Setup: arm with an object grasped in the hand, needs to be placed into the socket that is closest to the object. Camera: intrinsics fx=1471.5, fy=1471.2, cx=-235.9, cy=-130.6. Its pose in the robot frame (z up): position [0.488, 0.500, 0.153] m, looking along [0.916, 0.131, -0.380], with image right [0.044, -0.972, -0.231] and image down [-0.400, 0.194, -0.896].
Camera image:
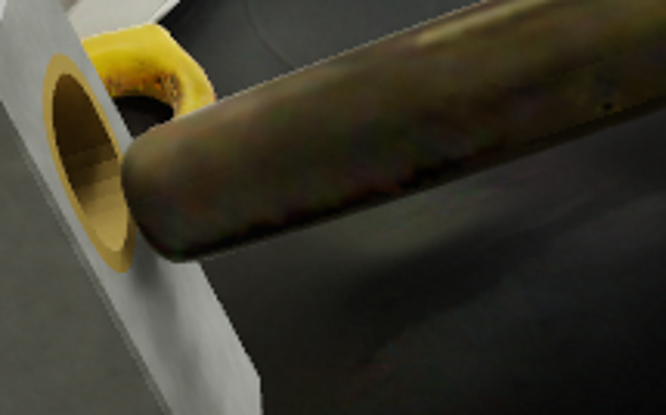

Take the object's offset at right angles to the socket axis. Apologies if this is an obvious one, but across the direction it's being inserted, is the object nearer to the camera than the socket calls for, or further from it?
further
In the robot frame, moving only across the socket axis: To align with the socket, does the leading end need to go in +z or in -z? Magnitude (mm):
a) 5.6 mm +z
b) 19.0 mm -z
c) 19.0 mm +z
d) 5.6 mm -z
a
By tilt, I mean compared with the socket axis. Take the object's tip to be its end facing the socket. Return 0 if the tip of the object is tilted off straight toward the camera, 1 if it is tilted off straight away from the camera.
1
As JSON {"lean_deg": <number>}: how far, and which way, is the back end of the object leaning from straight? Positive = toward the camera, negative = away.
{"lean_deg": 3}
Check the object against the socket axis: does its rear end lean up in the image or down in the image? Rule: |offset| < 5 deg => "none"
none
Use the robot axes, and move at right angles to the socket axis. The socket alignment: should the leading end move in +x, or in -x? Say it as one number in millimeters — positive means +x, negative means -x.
0.7
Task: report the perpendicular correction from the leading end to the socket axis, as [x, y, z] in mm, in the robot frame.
[0.7, 1.7, 5.6]
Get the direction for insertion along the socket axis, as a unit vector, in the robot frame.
[0.18, 0.94, -0.30]
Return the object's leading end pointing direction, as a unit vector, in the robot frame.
[0.19, 0.91, -0.35]
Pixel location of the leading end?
(139, 206)
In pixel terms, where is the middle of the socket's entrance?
(90, 158)
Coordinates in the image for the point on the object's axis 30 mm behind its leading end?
(482, 85)
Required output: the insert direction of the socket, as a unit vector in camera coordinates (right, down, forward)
[-0.83, 0.38, 0.40]
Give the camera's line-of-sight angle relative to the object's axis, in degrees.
72 deg
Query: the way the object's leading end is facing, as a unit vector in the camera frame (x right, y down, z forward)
[-0.80, 0.42, 0.43]
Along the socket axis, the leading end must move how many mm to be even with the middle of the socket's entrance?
1.8 mm
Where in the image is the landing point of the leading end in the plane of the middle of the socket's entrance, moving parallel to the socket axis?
(120, 212)
